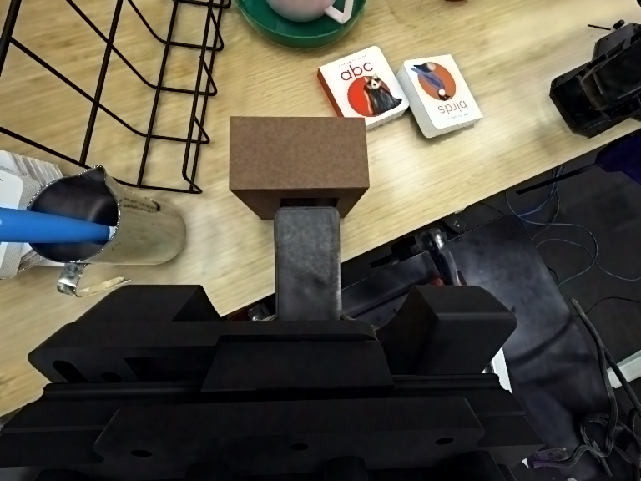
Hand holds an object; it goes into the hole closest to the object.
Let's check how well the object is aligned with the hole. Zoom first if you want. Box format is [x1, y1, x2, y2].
[180, 190, 370, 380]
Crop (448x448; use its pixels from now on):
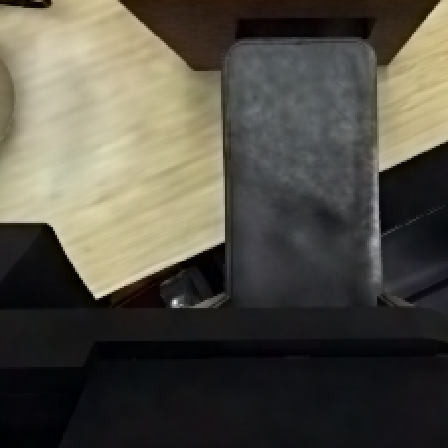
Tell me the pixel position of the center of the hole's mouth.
(302, 30)
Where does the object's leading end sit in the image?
(297, 47)
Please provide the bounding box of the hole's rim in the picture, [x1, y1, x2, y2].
[232, 17, 376, 42]
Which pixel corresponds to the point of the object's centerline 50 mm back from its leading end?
(300, 189)
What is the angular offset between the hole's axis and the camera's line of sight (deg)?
73°
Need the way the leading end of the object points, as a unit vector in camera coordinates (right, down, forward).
[-0.04, -0.99, 0.16]
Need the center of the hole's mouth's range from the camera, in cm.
18.8 cm
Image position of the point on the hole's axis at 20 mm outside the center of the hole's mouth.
(304, 81)
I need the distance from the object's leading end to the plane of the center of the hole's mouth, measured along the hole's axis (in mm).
10.8 mm
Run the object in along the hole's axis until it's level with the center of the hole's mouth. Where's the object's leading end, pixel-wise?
(296, 18)
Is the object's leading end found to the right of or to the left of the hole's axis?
Left
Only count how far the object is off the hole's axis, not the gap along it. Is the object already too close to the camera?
Yes
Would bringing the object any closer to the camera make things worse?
Yes
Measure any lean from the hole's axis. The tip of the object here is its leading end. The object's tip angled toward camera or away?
away
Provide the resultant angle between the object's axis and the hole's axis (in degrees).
3°
